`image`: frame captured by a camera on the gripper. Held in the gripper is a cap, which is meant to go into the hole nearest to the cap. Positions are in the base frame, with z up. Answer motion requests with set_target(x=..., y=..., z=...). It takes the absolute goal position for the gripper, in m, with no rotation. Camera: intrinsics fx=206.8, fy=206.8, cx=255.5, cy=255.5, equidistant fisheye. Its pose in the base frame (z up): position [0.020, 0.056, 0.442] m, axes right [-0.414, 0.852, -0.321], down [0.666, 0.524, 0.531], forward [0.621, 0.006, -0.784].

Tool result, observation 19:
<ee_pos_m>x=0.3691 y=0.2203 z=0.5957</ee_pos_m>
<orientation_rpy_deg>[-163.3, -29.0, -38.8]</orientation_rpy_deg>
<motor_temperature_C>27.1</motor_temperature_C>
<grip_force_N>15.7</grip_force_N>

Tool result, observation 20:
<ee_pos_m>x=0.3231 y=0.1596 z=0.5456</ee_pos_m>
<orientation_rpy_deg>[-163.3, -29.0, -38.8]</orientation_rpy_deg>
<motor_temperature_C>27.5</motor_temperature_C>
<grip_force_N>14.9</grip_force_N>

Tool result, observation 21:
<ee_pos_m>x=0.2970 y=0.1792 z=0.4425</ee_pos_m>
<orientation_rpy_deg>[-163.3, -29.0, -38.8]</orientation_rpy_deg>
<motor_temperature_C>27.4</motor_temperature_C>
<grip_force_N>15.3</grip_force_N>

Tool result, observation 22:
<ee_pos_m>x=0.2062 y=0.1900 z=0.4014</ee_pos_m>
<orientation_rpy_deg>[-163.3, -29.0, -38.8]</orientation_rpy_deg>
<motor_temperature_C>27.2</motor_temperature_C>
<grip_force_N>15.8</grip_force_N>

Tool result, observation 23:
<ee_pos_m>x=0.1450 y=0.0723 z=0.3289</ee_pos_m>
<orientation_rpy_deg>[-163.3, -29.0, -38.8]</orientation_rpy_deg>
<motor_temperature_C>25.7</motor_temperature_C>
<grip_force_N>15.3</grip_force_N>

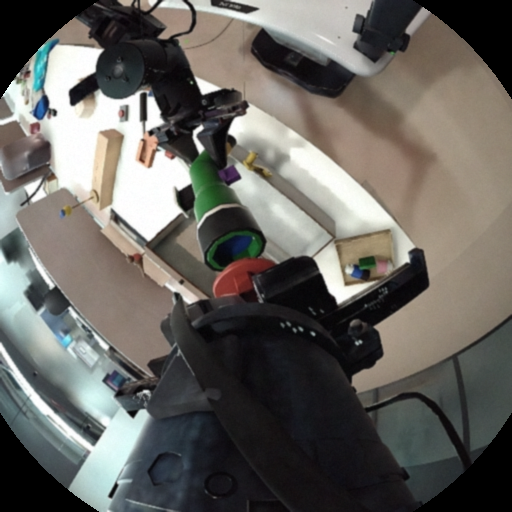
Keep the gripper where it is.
set_target(x=0.1450, y=0.0723, z=0.3289)
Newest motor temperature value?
25.7 C
